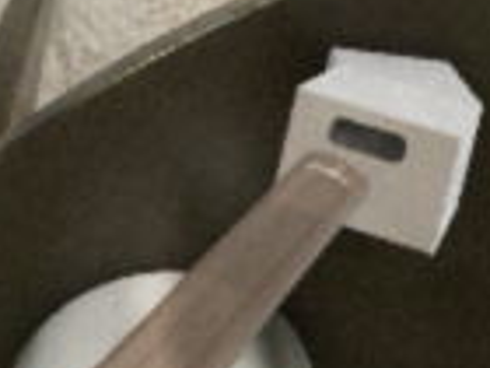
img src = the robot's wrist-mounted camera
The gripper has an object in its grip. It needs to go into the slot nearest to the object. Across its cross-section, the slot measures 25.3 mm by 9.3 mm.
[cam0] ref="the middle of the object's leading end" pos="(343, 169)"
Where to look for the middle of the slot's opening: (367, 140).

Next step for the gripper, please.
Turn the object 13° anticlockwise, as seen from its tail end. Move the object 7.3 mm to the right and 9.2 mm toward the top of the picture. Then push it straight in.
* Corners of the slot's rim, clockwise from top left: (333, 114), (409, 137), (402, 166), (326, 142)
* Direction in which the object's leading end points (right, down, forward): [0.25, -0.07, 0.97]
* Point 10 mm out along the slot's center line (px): (359, 147)
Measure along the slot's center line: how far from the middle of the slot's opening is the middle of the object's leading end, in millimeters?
Hard to tell at this size: about 0 to 18 mm. A closer look would help.
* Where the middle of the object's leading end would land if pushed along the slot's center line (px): (345, 167)
